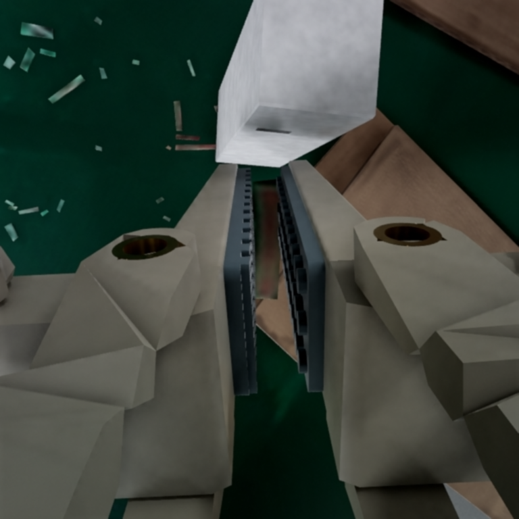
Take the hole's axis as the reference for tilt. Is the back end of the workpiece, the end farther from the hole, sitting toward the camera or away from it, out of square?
Toward the camera
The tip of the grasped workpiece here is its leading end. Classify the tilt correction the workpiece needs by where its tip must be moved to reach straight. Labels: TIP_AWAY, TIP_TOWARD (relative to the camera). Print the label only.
TIP_TOWARD
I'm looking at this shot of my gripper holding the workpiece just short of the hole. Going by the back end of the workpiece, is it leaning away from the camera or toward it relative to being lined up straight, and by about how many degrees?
Toward the camera, 6°
